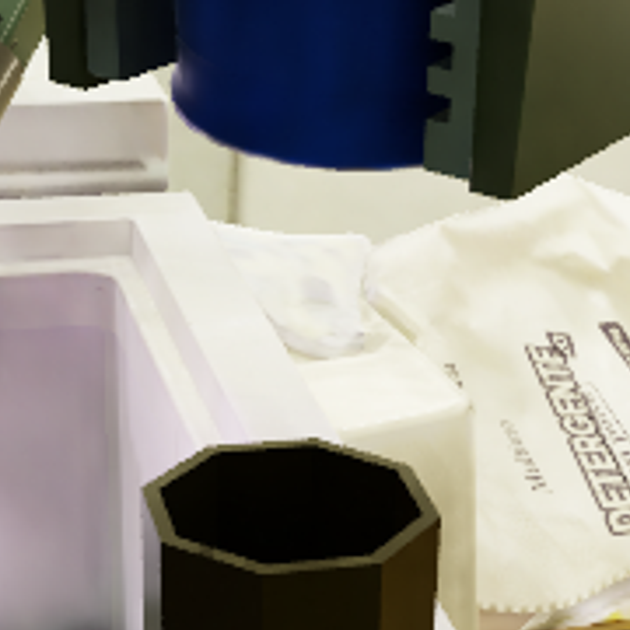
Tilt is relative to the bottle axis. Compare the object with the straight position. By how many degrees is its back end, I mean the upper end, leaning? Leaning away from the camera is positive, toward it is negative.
-6°
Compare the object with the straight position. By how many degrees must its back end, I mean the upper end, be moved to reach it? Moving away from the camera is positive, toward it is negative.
+6°
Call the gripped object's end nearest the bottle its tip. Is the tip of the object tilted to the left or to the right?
The tip is tilted to the right.
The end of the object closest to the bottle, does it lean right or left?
It leans right.
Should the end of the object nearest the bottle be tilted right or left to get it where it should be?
left
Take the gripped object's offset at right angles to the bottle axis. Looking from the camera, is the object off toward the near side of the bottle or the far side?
Far side
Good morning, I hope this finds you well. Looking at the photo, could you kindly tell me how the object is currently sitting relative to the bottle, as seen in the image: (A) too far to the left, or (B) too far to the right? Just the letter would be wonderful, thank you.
B
